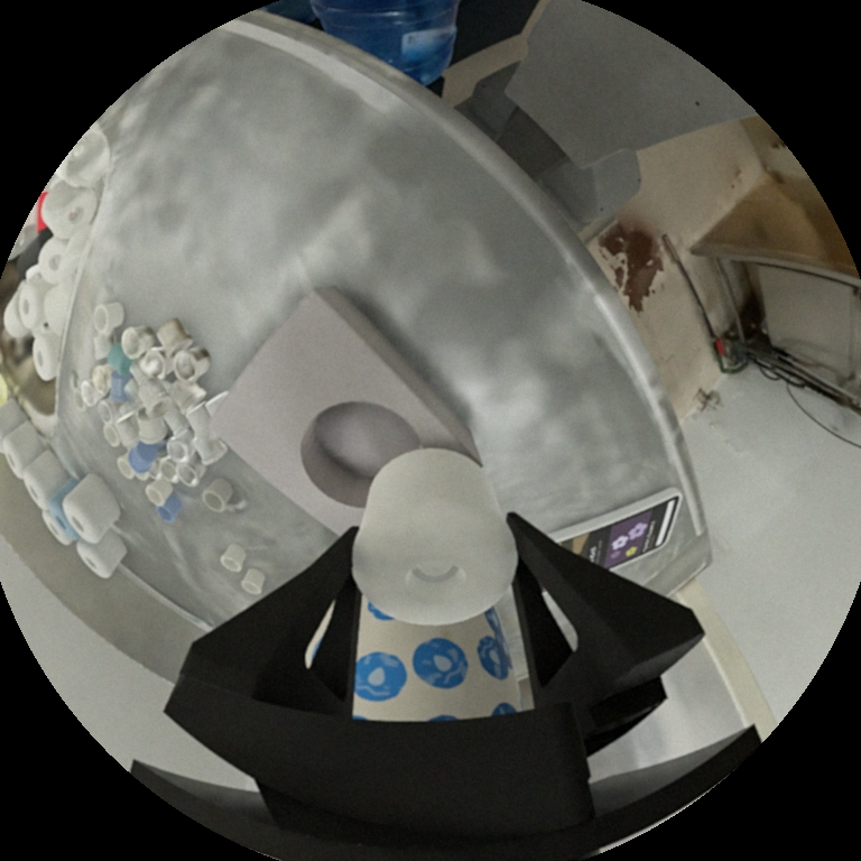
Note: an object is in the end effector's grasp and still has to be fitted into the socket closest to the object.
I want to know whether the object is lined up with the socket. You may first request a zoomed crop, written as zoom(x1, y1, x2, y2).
zoom(290, 290, 680, 680)
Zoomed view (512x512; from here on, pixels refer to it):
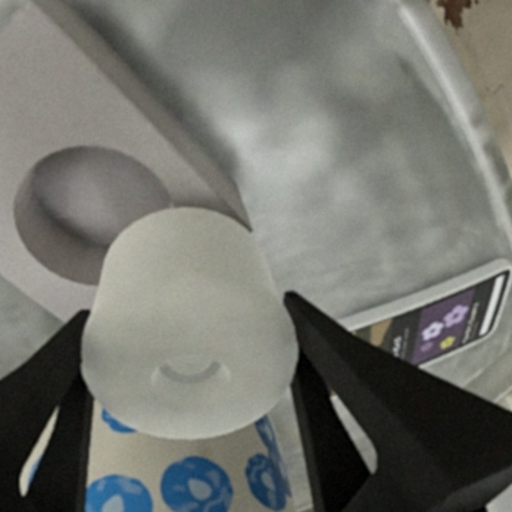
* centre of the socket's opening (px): (92, 223)
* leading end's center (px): (185, 284)
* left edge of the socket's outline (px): (13, 216)
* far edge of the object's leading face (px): (176, 346)
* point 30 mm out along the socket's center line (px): (79, 277)
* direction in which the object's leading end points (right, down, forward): [-0.03, -0.32, 0.95]
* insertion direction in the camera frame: [-0.05, -0.46, 0.89]
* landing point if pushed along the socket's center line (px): (183, 257)
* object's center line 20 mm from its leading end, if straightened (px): (188, 326)
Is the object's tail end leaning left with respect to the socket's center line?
yes
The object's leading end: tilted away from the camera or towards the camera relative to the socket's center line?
away
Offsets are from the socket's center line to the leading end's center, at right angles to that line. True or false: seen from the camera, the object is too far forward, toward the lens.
False
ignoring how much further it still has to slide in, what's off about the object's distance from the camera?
it's too far
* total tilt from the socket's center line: 9°
